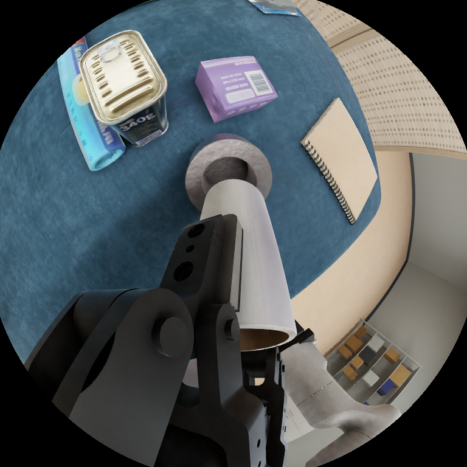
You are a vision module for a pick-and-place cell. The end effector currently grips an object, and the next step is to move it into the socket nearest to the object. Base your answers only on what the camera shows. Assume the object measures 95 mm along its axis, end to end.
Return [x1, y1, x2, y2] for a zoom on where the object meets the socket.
[110, 130, 360, 380]
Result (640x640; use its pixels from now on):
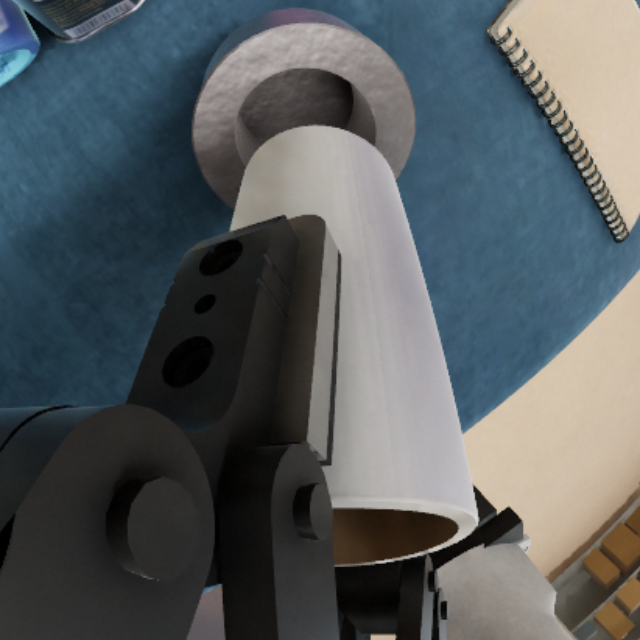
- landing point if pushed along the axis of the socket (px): (308, 154)
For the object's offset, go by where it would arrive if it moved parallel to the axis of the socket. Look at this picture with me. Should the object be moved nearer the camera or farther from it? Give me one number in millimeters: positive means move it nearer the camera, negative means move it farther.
+7.0 mm
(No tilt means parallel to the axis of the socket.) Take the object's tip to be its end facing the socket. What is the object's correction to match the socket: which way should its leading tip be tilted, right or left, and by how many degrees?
Left, 7 degrees
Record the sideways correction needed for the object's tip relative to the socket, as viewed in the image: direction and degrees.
Left, 7°
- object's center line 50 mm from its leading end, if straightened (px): (354, 322)
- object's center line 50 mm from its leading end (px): (323, 326)
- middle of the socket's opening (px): (306, 136)
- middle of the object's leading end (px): (320, 197)
